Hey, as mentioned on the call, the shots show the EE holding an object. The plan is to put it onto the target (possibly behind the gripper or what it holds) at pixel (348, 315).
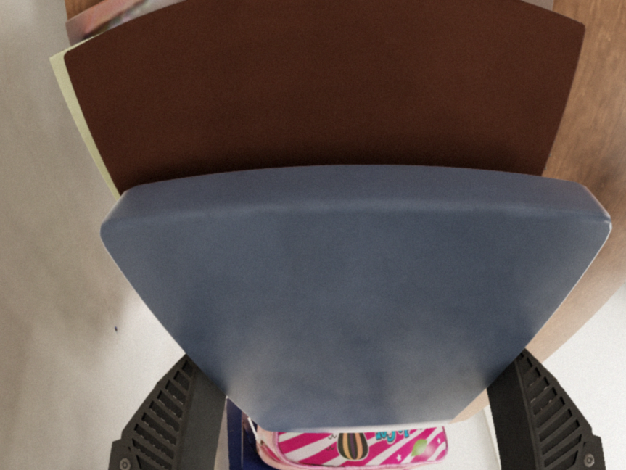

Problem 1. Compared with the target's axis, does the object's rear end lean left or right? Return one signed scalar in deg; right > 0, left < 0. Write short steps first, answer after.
Leading end at (357, 355)
10 mm back along its center line: (358, 380)
If it were straight, that would be at (361, 380)
The difference has a component of 2.9 px left
At about 2.9 px/mm, that's 2.9 / 2.9 = 1.0 mm
Its rear end leans asin(1.0 / 10) = 6° that way, so its leading end points right
=> -6

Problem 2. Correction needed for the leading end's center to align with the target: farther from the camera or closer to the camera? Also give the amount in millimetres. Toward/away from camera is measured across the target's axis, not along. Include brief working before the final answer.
Leading end at (357, 355), target at (348, 315)
Gap along the axis ≈ 10.9 mm
Pushed straight on, it lands at (353, 329)
Its miss has a component of 14.8 px farther from the camera
Scale that way ≈ 1.41 px/mm
Offset = 14.8 / 1.41 = 10.5 mm
=> 10.5 mm closer

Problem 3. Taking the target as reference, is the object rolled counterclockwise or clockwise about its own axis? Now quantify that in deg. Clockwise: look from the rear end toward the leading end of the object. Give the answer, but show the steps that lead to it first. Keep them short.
Across its leading end, its midline runs from (219, 353) to (491, 346)
Matched to the target, that would run from (220, 354) to (492, 346)
So it's rolled about 1° clockwise
=> 1° clockwise

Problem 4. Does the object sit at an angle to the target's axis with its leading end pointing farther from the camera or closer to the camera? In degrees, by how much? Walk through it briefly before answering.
If it were straight, the object would be seen about 65° from end-on
It's seen about 64° from end-on
Its rear end leans 65 - 64 = 1° closer to the camera, so its leading end points farther from the camera
=> 1° farther
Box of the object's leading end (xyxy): [118, 181, 591, 410]
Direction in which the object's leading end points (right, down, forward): [-0.02, -0.76, 0.65]
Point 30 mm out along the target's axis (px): (360, 397)
